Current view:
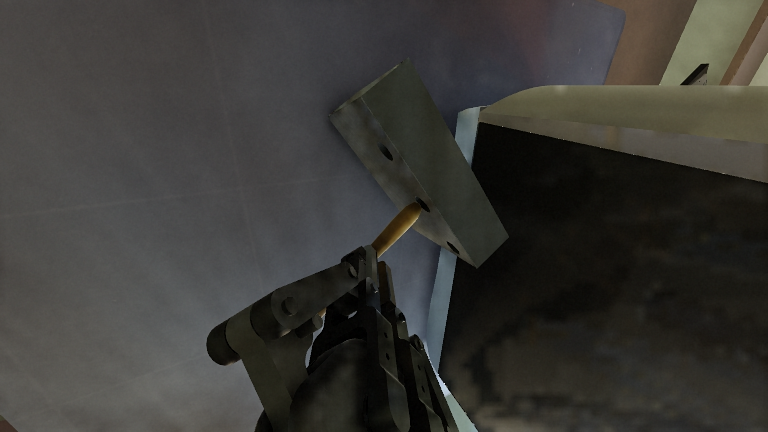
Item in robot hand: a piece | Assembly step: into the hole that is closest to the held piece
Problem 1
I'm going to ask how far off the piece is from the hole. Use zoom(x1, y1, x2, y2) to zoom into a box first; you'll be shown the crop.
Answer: zoom(350, 150, 450, 250)
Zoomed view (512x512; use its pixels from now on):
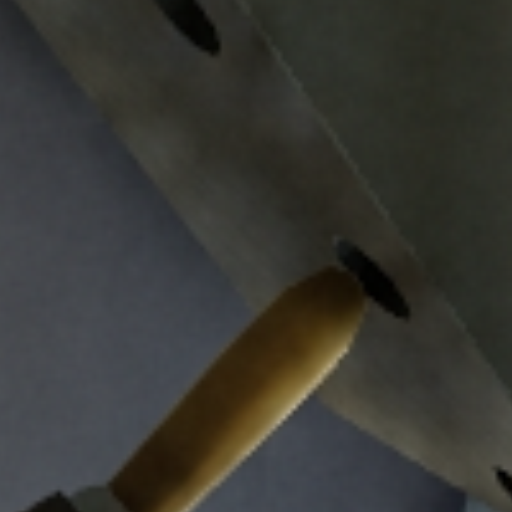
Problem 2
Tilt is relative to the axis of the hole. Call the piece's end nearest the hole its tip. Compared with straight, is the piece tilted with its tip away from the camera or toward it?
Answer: It's tilted with its tip away from the camera.
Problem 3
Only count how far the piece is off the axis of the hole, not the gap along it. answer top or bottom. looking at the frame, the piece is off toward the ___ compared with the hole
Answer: top
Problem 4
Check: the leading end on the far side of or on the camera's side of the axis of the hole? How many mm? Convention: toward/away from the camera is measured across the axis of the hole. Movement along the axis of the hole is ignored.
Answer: Hard to tell from this view: somewhere between 6.0 mm to the camera's side and 7.0 mm to the far side. A closer look or another angle would help.
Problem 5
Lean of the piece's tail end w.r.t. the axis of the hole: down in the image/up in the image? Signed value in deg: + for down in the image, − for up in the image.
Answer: 4
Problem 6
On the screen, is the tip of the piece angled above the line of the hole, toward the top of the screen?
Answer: Yes
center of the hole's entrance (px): (371, 279)
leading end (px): (352, 279)
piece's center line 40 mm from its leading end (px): (174, 467)
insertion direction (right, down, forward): [0.74, -0.66, 0.12]
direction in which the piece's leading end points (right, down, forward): [0.67, -0.67, 0.33]
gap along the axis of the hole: 2.1 mm
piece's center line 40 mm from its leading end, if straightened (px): (154, 460)
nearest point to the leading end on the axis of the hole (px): (361, 288)
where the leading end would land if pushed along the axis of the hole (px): (362, 270)
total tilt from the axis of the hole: 13 degrees
